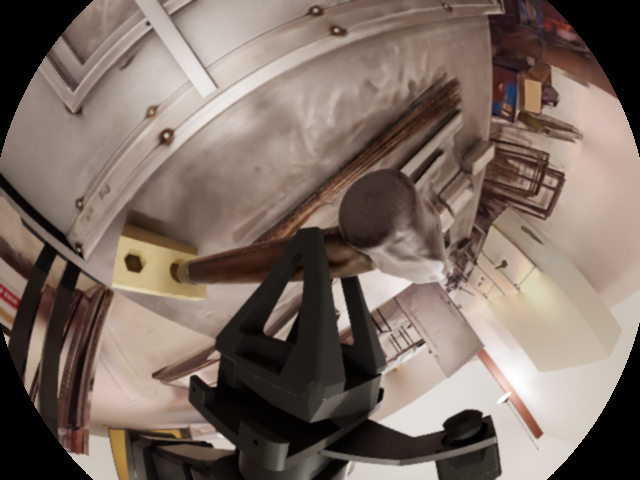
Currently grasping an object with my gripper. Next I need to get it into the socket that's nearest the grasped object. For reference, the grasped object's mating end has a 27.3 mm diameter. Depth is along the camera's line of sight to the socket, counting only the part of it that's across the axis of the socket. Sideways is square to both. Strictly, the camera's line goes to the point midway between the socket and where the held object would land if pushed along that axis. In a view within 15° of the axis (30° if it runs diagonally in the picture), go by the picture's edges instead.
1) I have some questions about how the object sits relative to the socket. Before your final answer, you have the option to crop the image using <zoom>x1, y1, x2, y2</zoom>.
<zoom>150, 210, 250, 310</zoom>
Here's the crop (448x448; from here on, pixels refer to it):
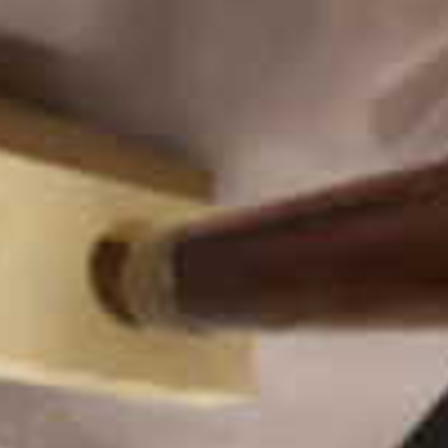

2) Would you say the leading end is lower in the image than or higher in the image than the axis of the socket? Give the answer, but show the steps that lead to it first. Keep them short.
Leading end at [164, 283], socket at [138, 272]
Gap along the axis ≈ 18.6 mm
Pushed straight in, it lands at [141, 294]
Its miss has a component of 21.3 px down in the image
Scale that way ≈ 3.62 px/mm
Offset = 21.3 / 3.62 = 5.9 mm
=> Lower

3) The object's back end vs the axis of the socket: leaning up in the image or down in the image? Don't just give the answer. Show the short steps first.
Leading end at [164, 283]
50 mm back along its center line: [247, 272]
If it were straight, that would be at [241, 245]
The difference has a component of 27.5 px down in the image
At about 4.49 px/mm, that's 27.5 / 4.49 = 6.1 mm
Its back end leans asin(6.1 / 50) = 7° that way, so its leading end points up in the image
=> Down
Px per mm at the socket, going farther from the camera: 3.2
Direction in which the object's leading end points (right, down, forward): [-0.83, 0.16, 0.54]
